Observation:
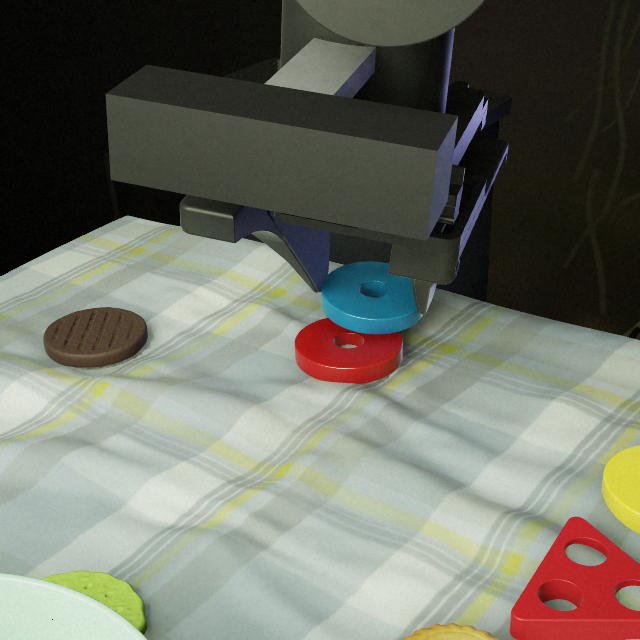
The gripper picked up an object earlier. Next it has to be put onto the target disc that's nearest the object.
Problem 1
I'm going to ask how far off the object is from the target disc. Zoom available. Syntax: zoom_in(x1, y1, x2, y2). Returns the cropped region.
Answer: zoom_in(270, 200, 540, 470)
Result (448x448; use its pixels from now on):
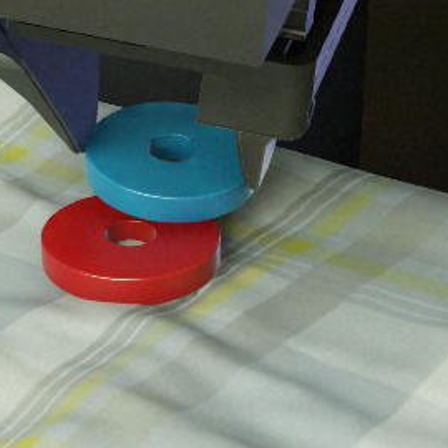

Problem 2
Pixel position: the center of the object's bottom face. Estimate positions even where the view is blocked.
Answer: [170, 173]

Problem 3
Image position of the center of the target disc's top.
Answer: [130, 232]

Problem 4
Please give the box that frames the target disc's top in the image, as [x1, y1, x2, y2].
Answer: [41, 190, 220, 278]

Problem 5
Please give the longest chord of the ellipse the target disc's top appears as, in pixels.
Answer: 179

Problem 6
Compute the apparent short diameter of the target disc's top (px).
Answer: 88

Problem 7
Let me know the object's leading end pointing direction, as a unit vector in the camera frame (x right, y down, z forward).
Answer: [-0.03, 0.81, 0.58]

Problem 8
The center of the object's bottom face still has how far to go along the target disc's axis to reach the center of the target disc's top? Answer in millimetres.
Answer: 4.0 mm

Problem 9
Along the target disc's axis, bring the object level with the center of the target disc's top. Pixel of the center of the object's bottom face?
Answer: [170, 186]

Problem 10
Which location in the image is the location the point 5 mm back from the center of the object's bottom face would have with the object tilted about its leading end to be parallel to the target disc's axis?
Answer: [170, 156]

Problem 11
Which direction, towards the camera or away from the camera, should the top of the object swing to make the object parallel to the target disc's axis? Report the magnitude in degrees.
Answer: 7 degrees away

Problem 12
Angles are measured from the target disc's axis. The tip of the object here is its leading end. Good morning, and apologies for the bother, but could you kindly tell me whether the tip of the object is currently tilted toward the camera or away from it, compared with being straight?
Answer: Away

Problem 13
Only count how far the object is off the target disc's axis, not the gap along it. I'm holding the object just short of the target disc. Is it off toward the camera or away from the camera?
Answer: It's off away from the camera.

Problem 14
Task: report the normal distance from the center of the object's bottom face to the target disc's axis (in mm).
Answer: 26.5
